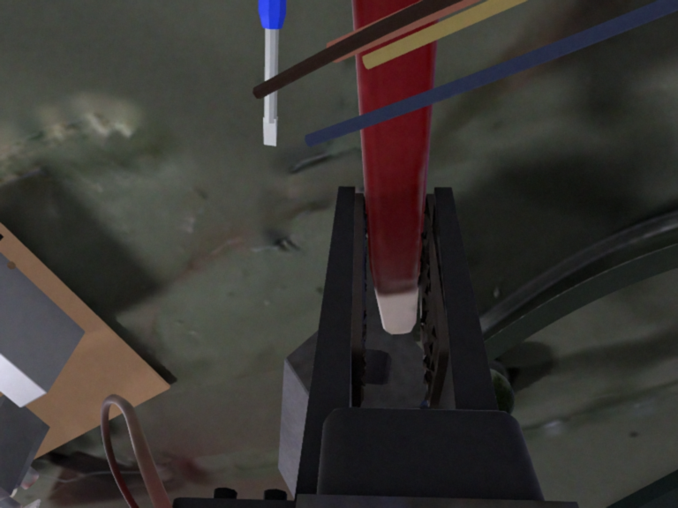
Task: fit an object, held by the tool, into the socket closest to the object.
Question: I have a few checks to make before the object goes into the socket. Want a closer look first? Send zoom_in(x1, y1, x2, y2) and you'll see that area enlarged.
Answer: zoom_in(220, 90, 590, 460)
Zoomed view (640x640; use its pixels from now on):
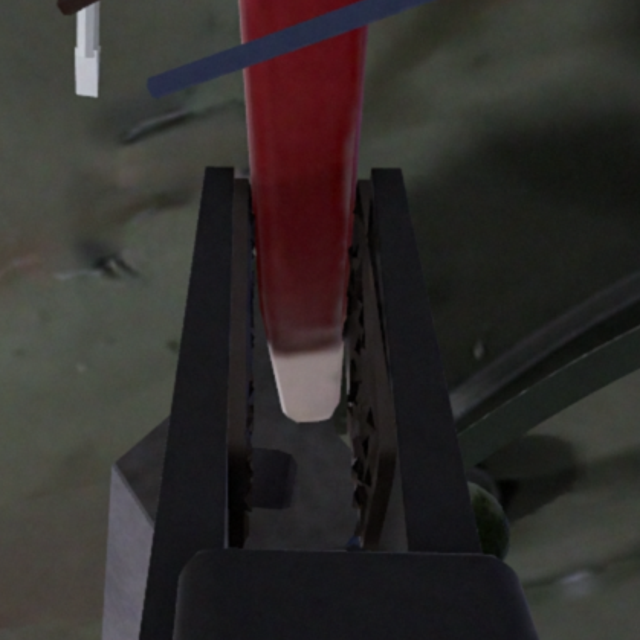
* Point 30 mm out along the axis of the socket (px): (273, 328)
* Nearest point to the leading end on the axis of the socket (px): (263, 394)
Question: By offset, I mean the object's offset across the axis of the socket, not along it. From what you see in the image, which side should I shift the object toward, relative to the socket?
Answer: The left
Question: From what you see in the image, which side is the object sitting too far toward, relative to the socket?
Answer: The right
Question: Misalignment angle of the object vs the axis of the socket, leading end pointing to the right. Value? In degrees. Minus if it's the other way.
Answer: 9
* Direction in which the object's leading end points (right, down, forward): [0.07, 0.84, 0.53]
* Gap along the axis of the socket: 17.2 mm
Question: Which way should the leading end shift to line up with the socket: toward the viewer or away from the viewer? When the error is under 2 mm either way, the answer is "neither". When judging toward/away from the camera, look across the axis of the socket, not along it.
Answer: neither
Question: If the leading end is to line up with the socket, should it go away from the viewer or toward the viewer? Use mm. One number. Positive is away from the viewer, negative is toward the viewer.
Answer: 0.1
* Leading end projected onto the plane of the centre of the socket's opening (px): (294, 483)
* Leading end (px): (308, 402)
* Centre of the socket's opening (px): (251, 476)
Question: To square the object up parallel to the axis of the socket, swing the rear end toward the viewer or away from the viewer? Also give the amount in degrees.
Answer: 2° away
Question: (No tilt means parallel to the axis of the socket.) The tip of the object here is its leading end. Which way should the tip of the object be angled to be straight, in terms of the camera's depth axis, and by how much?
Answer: Toward the camera, 2°
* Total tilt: 9°
